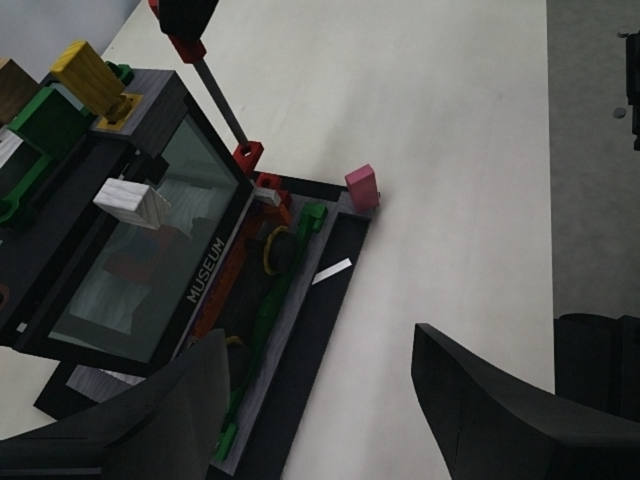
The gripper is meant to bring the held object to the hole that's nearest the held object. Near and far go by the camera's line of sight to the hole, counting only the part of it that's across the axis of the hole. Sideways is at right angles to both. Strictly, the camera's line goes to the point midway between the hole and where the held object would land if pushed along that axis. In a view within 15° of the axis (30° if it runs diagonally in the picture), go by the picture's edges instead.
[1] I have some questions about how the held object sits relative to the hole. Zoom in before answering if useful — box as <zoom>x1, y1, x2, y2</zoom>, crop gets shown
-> <zoom>190, 100, 290, 200</zoom>
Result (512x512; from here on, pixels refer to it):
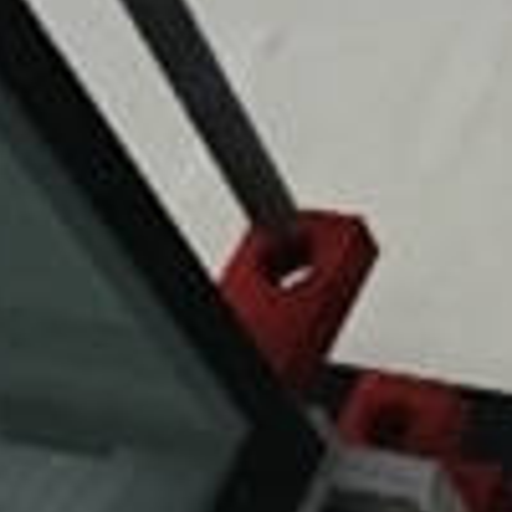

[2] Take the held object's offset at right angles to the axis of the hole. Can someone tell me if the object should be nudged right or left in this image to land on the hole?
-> It should be nudged left.

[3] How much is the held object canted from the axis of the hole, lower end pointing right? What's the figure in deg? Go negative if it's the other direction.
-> -1.2

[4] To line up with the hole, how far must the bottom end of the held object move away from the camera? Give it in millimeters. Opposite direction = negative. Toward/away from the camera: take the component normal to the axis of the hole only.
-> -1
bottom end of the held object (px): (286, 237)
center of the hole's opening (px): (283, 259)
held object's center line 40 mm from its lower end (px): (177, 44)
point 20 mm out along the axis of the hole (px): (230, 172)
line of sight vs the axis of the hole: 48.5°
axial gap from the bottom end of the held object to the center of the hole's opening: 3 mm
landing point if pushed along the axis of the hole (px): (293, 249)
